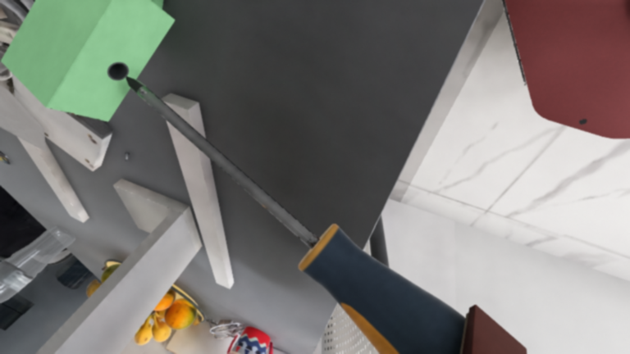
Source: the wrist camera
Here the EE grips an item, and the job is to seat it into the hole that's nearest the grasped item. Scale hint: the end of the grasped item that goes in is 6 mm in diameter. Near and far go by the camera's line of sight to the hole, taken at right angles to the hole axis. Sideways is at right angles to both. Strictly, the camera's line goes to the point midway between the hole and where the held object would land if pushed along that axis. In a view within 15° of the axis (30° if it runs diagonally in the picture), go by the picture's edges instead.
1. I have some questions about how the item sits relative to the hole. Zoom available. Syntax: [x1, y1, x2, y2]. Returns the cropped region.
[80, 40, 180, 140]
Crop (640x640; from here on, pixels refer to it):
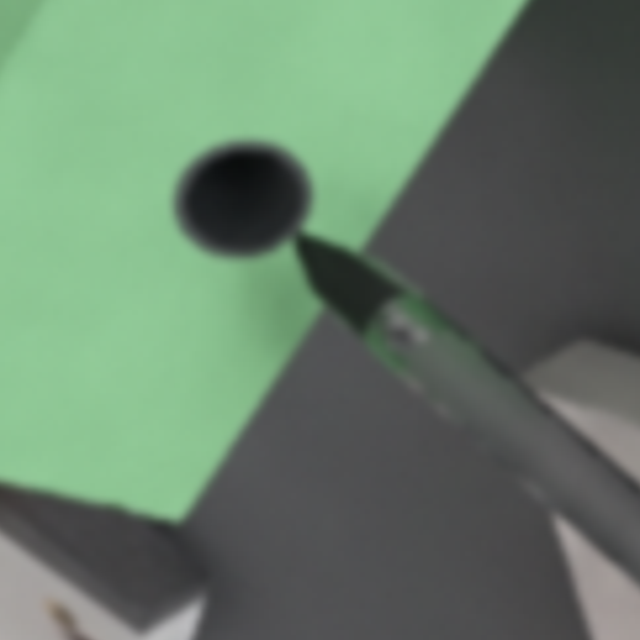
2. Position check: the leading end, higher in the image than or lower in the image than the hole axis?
higher
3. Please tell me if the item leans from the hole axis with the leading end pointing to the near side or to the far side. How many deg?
4° to the near side
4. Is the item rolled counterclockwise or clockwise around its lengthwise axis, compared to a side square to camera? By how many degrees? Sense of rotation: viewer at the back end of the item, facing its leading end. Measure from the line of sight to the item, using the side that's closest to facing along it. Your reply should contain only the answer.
18° counterclockwise
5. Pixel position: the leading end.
[301, 238]
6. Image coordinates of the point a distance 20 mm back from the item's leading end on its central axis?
[472, 387]
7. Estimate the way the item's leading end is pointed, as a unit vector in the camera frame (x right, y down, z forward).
[-0.76, -0.64, 0.11]
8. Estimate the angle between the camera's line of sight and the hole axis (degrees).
41
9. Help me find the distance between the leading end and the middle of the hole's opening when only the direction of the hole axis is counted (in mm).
6.3
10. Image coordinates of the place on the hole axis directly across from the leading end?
[293, 244]
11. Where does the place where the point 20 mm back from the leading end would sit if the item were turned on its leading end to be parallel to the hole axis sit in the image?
[459, 380]
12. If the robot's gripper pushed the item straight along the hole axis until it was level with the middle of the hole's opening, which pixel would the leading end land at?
[253, 194]
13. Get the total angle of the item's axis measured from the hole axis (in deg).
4
